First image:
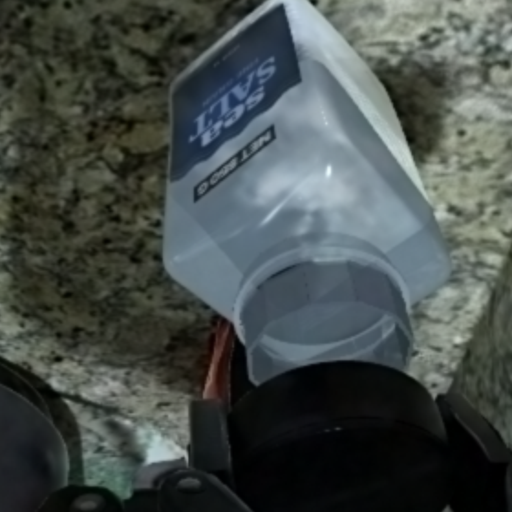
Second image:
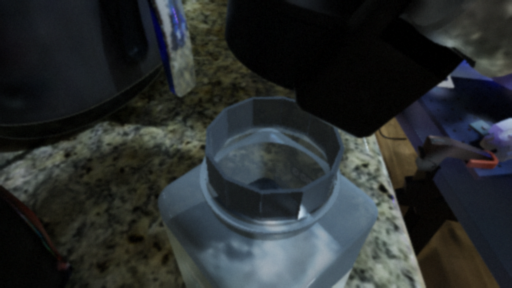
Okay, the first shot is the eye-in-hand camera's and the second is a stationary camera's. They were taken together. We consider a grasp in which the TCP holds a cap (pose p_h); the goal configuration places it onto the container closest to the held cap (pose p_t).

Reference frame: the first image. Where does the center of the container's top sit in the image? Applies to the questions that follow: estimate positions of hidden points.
(331, 359)

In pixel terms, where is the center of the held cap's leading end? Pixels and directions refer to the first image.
(331, 438)

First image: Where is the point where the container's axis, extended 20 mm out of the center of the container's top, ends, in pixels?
(340, 417)

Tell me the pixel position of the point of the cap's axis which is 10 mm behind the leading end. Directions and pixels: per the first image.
(336, 472)

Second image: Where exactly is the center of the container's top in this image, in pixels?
(273, 138)

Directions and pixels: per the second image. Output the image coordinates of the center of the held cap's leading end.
(319, 42)

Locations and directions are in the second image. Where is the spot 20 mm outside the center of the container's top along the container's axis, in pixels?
(276, 92)

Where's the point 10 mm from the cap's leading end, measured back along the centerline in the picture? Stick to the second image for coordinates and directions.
(328, 9)

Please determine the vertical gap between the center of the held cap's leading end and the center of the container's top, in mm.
34.1

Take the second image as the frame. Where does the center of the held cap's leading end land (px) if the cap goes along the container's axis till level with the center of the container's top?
(305, 128)

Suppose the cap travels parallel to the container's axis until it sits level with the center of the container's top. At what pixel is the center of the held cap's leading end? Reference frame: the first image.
(315, 333)

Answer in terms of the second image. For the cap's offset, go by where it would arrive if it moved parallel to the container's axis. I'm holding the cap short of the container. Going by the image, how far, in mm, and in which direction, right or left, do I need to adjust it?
11.0 mm, left

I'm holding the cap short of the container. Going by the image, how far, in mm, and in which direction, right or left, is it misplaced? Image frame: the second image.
11.0 mm, right

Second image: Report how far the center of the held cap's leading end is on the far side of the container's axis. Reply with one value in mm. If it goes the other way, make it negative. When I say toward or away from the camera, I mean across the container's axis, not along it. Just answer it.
+7.2

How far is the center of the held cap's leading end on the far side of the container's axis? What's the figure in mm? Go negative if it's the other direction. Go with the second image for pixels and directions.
+7.2

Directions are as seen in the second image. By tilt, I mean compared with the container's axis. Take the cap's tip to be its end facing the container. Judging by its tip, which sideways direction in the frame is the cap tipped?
Left

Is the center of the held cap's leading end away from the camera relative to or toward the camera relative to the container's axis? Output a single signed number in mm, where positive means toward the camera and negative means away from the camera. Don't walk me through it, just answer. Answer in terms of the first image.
+12.8
